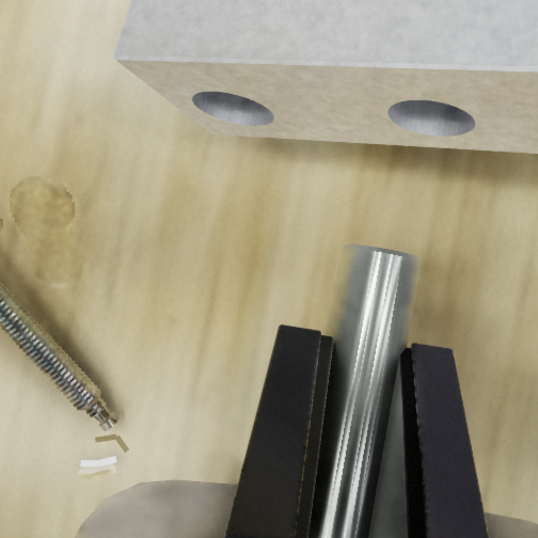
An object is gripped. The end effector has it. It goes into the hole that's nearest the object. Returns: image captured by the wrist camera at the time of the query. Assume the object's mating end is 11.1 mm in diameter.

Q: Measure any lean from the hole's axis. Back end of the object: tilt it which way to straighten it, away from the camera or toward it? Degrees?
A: Toward the camera, 6°
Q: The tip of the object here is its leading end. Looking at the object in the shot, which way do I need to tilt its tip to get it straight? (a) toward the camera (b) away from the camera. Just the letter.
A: b
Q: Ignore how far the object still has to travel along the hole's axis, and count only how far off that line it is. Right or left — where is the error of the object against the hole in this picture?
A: Left
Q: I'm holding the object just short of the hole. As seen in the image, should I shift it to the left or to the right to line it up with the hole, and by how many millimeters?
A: To the right, 4.2 mm
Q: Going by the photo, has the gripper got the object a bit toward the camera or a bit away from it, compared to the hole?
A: A bit toward the camera, 10.3 mm.
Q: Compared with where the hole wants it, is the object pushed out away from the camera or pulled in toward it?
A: Pulled in
